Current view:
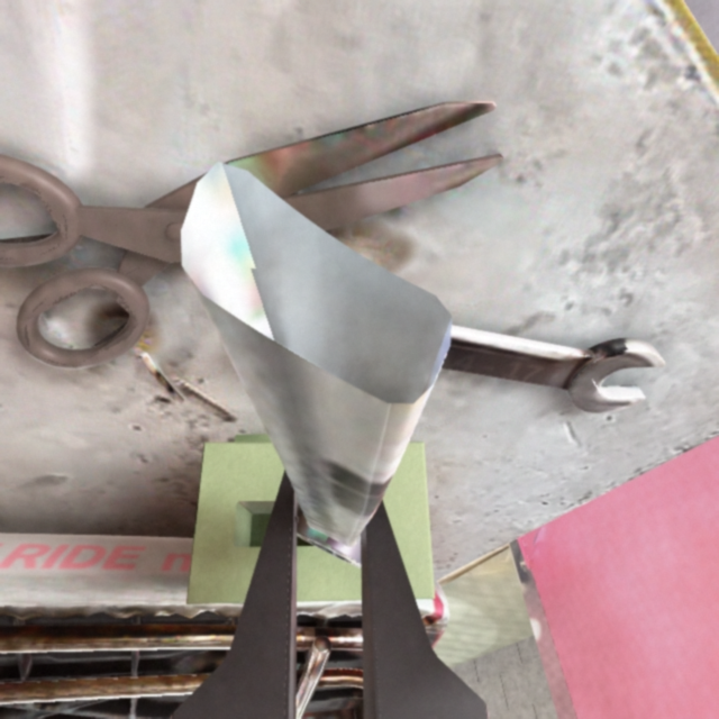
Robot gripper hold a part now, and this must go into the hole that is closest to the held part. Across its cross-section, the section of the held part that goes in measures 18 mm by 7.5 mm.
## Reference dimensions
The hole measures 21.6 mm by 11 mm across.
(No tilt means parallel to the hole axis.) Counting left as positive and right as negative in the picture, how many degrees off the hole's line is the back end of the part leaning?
2°

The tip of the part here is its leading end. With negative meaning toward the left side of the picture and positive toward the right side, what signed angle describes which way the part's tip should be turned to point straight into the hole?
-2°

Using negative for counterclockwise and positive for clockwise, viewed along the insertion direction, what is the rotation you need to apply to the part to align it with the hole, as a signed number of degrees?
-27°

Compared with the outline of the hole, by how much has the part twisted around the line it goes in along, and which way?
Clockwise, 27°.

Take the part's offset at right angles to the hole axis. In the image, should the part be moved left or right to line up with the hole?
Left

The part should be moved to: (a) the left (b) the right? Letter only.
a

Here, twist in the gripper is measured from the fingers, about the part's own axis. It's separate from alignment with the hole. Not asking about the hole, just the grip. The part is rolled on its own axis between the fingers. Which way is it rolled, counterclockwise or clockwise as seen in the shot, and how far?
Clockwise, 27°

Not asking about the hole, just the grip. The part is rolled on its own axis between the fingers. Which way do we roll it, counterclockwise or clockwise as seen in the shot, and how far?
Counterclockwise, 27°

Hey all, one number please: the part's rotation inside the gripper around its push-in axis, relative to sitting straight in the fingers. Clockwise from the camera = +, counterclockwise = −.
27°

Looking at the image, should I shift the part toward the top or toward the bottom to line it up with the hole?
Shift it toward the top of the image.
